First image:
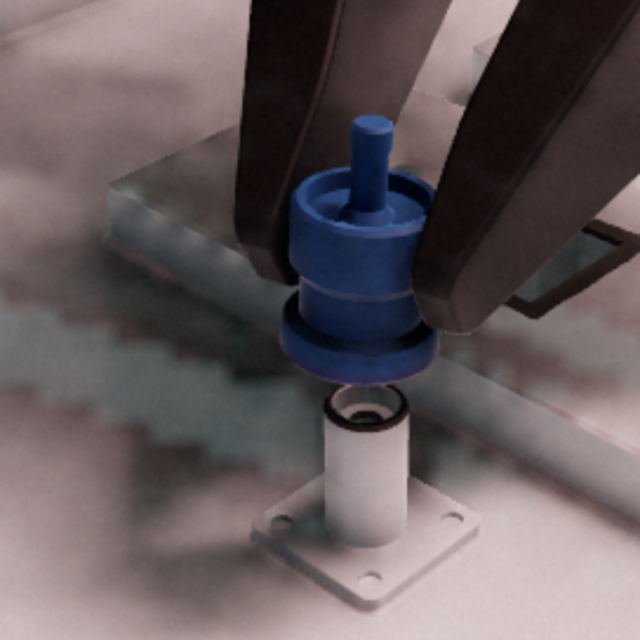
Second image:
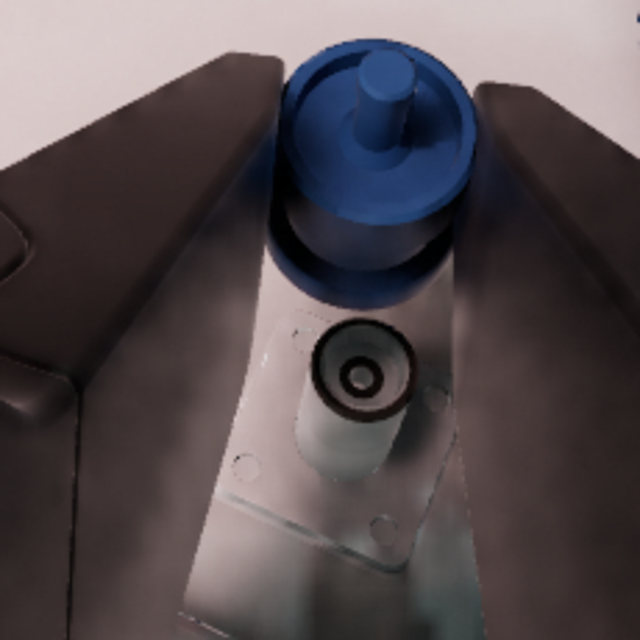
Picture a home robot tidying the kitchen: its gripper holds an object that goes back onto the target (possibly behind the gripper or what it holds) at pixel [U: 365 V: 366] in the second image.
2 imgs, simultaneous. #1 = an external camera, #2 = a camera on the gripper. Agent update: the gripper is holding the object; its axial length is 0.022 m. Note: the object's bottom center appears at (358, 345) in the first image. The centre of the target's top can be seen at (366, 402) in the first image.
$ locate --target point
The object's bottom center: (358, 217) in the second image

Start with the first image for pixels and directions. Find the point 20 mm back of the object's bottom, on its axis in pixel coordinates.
(371, 143)

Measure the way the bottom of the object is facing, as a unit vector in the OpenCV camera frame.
[-0.03, 0.87, 0.49]

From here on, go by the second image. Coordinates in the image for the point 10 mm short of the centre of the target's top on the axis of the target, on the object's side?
(382, 314)

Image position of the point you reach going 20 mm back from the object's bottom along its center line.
(385, 87)

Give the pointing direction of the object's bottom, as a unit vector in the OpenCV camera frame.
[-0.04, 0.51, 0.86]

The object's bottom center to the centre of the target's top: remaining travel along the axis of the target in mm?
11 mm

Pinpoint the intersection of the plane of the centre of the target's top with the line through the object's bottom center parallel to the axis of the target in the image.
(341, 283)

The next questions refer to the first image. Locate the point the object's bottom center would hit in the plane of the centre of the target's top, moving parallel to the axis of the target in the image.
(359, 446)

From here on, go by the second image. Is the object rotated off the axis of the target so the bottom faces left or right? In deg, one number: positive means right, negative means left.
0.9

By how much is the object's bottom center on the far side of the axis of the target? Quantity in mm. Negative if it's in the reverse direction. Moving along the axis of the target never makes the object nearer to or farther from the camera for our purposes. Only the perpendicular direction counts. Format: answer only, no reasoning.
6

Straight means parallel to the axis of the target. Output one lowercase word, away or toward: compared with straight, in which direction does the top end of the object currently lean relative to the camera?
toward

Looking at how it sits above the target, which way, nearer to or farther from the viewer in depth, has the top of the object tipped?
Toward the viewer

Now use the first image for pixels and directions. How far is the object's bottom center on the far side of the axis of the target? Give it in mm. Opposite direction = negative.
-7

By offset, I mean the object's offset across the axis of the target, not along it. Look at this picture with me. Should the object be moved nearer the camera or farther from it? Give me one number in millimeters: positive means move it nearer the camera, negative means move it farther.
-7 mm
